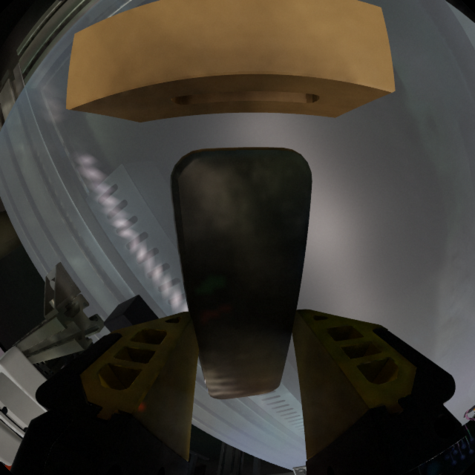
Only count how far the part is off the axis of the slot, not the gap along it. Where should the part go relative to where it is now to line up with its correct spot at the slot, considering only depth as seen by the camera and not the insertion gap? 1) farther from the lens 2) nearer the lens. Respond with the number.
1

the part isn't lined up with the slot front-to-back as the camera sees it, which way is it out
forward, toward the camera

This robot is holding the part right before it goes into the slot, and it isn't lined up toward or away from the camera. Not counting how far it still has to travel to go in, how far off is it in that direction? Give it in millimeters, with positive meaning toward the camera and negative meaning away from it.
+9.0 mm

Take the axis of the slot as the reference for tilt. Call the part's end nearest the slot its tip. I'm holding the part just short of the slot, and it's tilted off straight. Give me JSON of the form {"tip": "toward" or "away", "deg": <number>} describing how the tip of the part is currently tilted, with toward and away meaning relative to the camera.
{"tip": "toward", "deg": 4}

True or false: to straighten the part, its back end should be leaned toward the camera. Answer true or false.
true

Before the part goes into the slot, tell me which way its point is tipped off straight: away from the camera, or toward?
Toward
